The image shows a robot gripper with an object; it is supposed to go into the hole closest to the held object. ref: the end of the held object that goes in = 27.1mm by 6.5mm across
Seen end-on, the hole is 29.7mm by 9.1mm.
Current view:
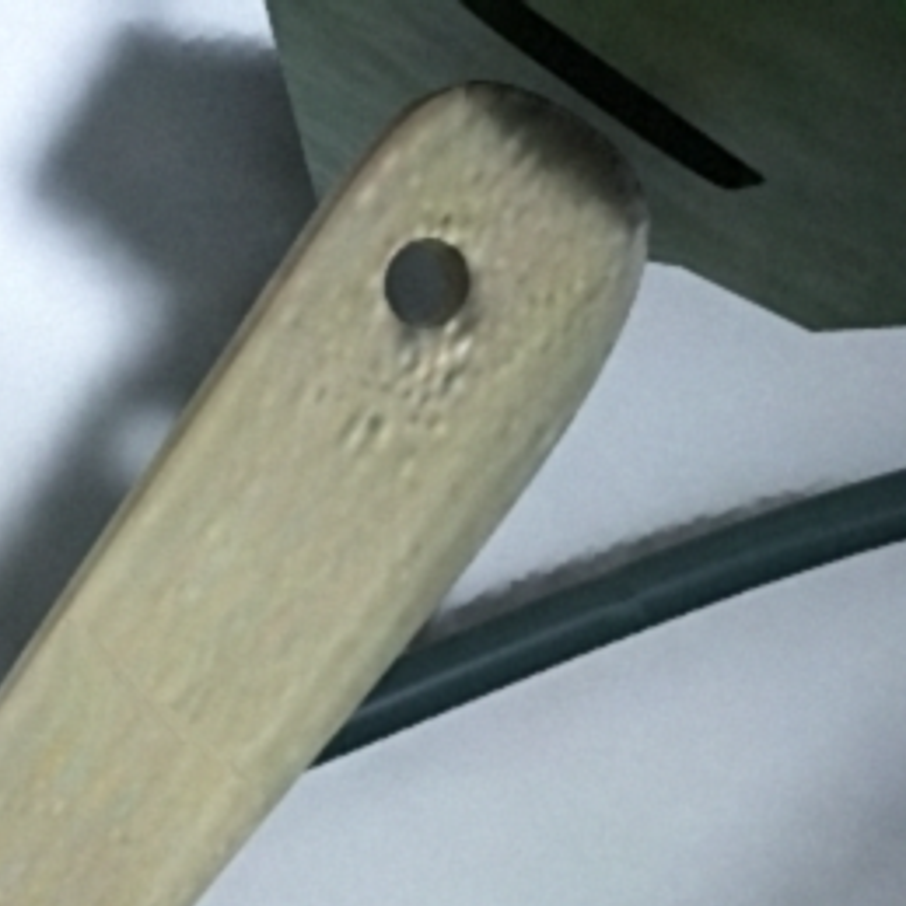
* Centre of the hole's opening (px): [598, 82]
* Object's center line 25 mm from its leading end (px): [397, 377]
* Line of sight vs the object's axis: 72.1°
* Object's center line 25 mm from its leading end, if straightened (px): [395, 377]
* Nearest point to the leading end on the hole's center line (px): [581, 106]
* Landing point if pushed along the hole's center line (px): [590, 100]
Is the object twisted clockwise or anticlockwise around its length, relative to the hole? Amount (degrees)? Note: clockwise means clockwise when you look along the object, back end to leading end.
4.8° clockwise
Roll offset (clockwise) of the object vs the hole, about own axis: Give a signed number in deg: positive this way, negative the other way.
4.8
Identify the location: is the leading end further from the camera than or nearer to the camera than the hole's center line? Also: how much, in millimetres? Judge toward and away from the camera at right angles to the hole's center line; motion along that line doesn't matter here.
4.4 mm further
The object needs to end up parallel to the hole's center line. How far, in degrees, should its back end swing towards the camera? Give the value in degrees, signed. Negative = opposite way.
-0.6
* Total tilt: 0.7°
